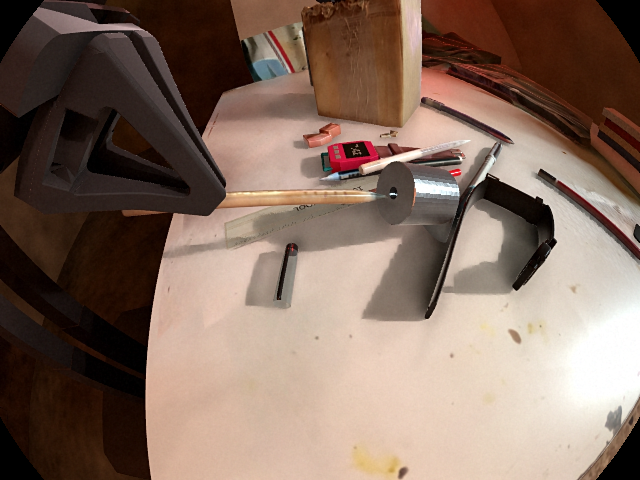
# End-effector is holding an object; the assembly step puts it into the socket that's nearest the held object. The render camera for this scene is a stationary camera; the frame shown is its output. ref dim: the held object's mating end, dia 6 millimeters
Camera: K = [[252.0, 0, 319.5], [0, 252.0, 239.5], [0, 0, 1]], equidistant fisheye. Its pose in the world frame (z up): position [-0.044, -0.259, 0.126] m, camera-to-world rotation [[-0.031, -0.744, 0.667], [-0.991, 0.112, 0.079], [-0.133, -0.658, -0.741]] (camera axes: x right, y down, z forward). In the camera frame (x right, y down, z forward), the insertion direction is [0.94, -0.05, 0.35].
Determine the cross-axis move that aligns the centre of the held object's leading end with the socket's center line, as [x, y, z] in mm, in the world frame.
[0.0, -1.0, 2.7]

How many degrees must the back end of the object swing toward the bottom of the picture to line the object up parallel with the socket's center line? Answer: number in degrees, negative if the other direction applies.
-1.5

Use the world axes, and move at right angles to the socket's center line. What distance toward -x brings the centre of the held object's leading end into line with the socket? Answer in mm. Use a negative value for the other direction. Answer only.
0.0

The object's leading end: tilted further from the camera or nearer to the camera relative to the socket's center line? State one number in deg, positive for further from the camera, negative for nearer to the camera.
-0.6

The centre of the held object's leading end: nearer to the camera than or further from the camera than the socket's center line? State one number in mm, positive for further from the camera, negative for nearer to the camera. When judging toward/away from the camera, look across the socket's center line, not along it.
1.8

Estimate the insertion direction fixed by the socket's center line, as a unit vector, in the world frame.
[0.24, -0.91, -0.35]

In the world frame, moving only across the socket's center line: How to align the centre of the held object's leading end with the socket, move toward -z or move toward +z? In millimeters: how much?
2.7 mm +z
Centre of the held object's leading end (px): (387, 196)
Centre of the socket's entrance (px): (393, 193)
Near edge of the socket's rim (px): (397, 193)
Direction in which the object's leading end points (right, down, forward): [0.94, -0.07, 0.33]
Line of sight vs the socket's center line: 52.9 degrees
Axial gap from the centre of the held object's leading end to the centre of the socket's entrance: 2.8 mm
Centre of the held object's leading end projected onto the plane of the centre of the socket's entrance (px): (391, 197)
